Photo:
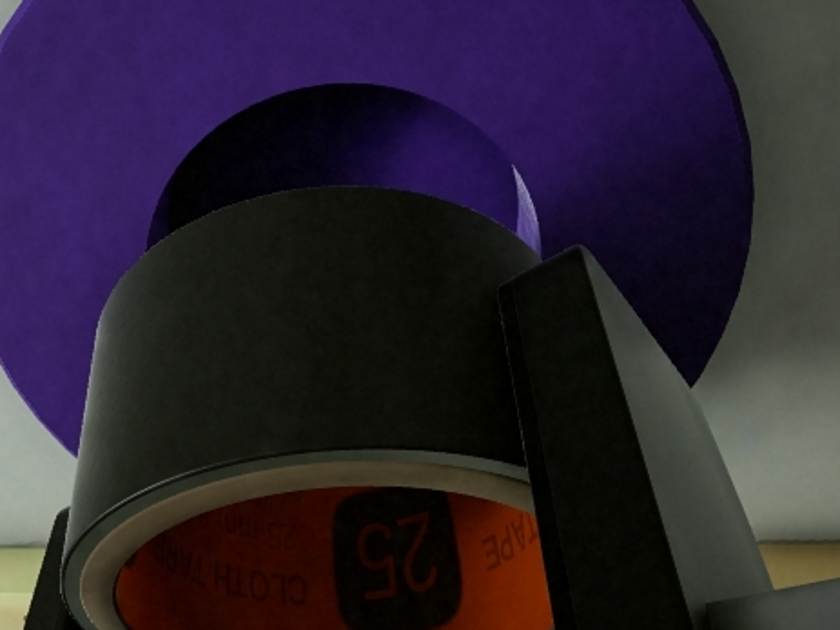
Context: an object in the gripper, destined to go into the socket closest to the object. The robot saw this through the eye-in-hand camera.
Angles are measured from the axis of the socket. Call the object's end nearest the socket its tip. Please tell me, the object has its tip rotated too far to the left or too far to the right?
Too far to the left.
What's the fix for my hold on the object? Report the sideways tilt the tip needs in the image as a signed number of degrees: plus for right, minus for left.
4°
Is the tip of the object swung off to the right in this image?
No.
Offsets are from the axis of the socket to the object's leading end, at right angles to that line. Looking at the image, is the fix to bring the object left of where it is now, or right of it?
The fix is to bring it right.
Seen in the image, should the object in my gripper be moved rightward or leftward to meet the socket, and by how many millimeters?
Rightward, 1.1 mm
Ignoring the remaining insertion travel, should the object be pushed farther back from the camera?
Yes.
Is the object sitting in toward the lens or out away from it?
in
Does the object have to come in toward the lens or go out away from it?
out
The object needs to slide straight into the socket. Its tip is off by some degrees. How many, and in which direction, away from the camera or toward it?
19 degrees, toward the camera.
